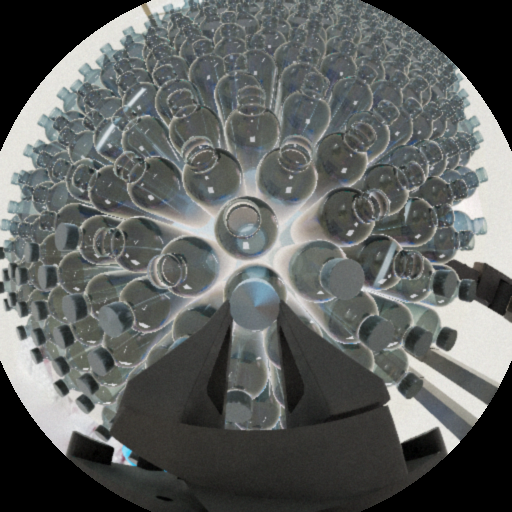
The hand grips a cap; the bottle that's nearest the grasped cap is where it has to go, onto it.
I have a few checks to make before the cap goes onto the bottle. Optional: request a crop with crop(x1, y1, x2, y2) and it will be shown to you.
crop(180, 230, 290, 340)
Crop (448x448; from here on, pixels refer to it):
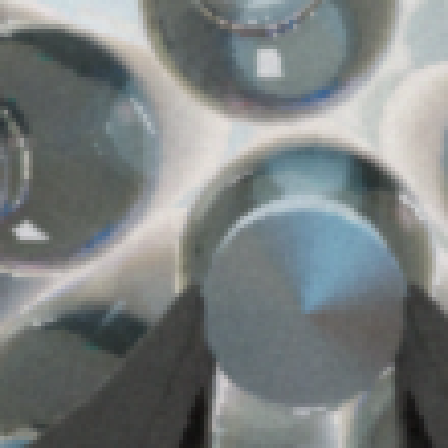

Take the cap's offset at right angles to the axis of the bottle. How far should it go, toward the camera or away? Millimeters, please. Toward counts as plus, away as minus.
-11.7 mm

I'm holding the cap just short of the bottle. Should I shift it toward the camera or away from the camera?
I should shift it away from the camera.

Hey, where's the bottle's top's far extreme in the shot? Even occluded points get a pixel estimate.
[302, 416]

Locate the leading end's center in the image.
[303, 285]

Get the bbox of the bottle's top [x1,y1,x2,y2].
[229, 276, 380, 415]

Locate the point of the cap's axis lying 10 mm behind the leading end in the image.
[303, 301]

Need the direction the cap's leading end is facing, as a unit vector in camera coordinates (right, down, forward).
[-0.01, 0.01, 1.00]

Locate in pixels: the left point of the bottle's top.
[228, 345]

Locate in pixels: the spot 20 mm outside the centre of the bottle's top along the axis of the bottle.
[303, 394]

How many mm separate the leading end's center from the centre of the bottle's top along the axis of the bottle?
4.6 mm

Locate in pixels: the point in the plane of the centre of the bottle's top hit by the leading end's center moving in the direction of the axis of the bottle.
[303, 278]

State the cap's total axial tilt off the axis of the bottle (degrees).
2°
